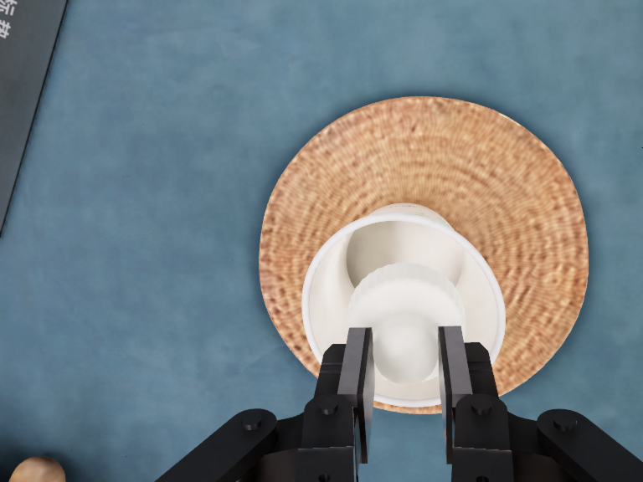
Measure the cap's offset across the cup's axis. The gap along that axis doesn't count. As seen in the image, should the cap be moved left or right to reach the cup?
Left
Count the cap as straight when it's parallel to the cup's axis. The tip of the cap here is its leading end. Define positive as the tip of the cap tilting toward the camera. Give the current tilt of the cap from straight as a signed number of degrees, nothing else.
7
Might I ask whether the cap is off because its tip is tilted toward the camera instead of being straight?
Yes
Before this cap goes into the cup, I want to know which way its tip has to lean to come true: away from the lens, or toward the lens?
Away from the lens
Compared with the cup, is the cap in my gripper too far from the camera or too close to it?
It's too close to the camera.
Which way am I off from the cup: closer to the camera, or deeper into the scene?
Closer to the camera.
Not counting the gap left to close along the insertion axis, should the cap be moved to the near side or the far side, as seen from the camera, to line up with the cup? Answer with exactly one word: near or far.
far
